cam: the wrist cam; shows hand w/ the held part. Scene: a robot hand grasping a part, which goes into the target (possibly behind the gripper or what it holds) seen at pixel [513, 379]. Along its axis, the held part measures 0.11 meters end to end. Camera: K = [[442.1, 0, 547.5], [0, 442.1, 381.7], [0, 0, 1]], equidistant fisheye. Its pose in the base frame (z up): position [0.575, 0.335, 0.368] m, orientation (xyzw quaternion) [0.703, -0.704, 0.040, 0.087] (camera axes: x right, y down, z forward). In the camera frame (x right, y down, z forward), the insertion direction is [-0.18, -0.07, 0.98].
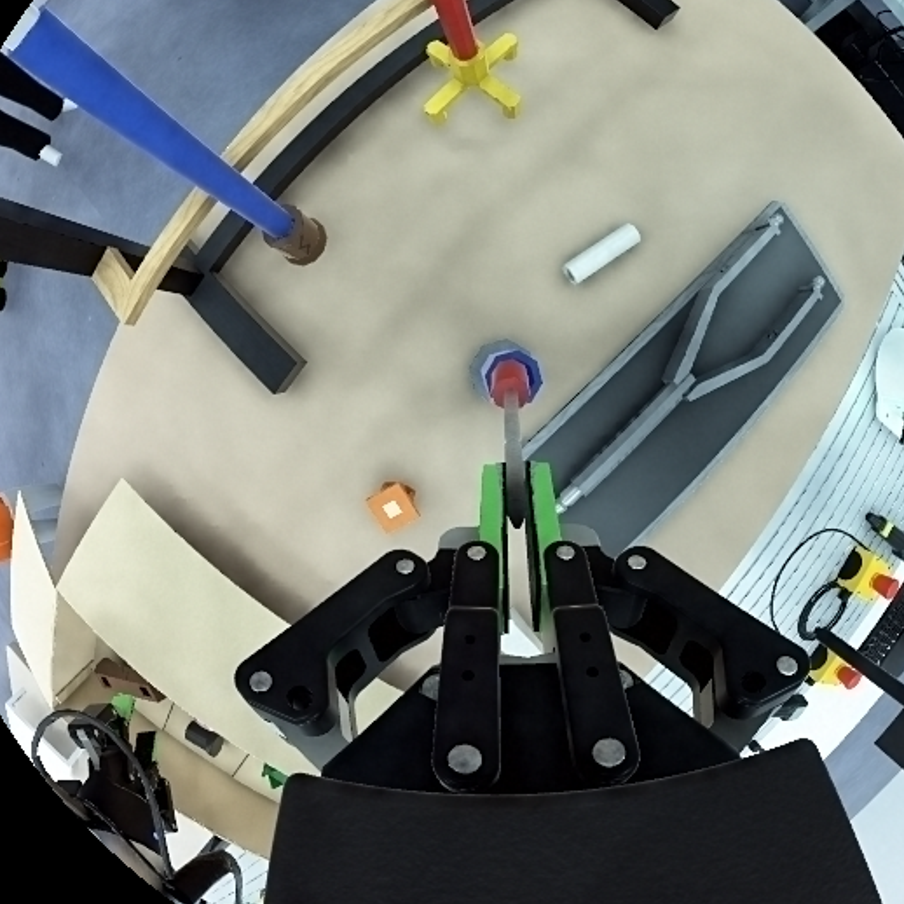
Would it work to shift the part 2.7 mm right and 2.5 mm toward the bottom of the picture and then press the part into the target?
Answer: Not yet. Swing the part's back end 4° right and 23° toward the top of the picture, pivoting on its leading end. Then make that move, and guide it straight in.
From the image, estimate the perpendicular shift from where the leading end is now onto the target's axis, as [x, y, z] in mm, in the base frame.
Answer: [-2.5, -2.7, 0.0]
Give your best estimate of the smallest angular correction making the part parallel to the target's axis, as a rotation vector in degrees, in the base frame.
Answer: [4, 23, 0]
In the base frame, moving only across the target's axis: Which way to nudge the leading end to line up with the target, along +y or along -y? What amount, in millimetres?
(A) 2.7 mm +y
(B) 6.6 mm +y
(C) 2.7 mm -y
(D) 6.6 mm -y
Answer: C
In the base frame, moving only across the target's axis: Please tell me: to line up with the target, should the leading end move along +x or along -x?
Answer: -x
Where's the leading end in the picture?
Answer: (510, 375)
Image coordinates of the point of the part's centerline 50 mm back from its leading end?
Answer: (512, 426)
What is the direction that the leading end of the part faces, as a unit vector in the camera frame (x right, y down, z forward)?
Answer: [-0.09, -0.46, 0.88]
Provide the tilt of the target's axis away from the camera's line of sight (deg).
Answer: 7°
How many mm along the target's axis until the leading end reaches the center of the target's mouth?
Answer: Unclear when looking along the axis: probably 0 to 13 mm. A look from the side would help.
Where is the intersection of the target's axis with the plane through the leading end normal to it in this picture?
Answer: (515, 379)
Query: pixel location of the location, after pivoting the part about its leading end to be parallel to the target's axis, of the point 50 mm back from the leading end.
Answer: (521, 381)
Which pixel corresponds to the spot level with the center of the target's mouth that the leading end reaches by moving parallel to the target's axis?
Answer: (509, 374)
